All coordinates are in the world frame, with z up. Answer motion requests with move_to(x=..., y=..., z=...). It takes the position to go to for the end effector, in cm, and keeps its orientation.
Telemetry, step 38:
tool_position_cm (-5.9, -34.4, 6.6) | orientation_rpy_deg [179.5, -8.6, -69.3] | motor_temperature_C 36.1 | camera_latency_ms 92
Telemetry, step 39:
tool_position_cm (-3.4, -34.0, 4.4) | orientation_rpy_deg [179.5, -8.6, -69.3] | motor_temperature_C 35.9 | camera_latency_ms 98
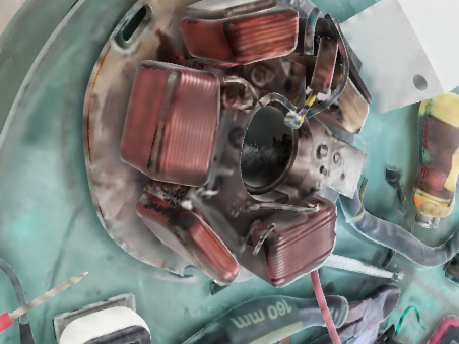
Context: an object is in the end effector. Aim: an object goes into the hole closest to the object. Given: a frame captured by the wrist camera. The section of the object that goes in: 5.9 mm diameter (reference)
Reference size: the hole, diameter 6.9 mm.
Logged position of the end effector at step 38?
(-5.9, -34.4, 6.6)
